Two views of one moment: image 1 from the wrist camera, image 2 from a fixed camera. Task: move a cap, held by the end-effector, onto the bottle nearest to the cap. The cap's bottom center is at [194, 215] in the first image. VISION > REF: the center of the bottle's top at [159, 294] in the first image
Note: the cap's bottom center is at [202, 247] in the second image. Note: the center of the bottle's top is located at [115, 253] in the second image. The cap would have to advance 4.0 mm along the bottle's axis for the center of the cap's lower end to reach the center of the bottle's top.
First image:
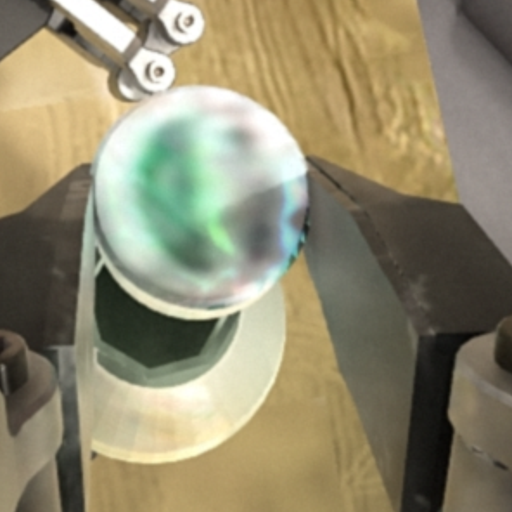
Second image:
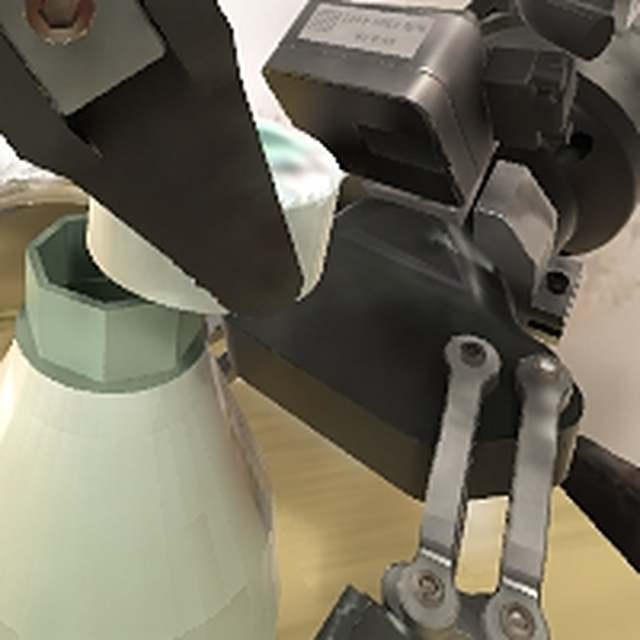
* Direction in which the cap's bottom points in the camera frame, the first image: [0.00, 0.21, 0.98]
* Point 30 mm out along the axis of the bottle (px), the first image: [173, 276]
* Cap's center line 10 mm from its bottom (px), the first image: [199, 200]
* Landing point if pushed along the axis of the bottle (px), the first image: [192, 220]
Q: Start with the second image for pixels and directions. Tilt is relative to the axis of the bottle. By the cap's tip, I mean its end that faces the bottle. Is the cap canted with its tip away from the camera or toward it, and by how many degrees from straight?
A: Tip toward the camera, 2°
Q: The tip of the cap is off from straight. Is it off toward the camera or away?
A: toward
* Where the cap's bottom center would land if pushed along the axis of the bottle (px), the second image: [200, 273]
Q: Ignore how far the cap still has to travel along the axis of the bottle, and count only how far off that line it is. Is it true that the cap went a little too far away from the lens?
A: No
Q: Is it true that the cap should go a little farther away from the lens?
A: Yes
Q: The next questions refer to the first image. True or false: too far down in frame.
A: False
